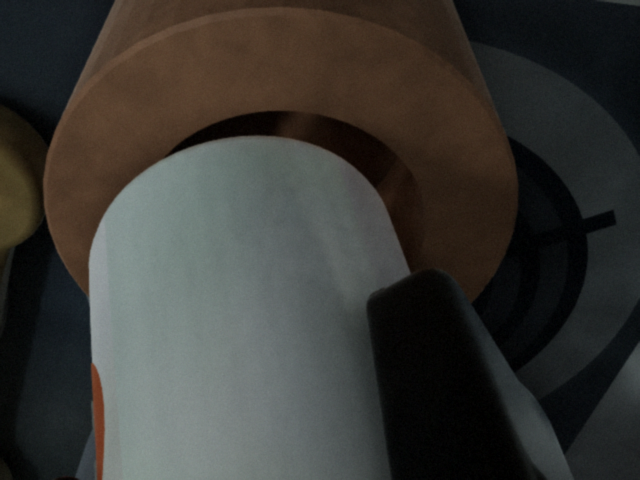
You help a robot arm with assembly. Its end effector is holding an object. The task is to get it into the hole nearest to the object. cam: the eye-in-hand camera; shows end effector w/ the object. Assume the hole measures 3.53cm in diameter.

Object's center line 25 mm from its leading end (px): [280, 434]
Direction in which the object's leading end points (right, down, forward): [-0.21, -0.65, 0.73]
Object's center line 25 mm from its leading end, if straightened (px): [228, 439]
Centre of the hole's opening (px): [284, 233]
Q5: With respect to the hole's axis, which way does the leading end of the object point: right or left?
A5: Left
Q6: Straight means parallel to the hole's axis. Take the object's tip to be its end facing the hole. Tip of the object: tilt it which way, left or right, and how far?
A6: 11° to the right
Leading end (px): [244, 252]
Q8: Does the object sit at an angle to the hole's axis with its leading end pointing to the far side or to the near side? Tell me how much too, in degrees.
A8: Far side, 1 degree
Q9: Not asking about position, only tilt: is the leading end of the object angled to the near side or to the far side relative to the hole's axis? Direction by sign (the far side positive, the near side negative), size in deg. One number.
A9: 1
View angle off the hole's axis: 41 degrees
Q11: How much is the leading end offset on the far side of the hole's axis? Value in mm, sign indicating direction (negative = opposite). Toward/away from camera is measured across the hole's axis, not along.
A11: -1.5
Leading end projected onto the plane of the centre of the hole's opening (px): [246, 222]
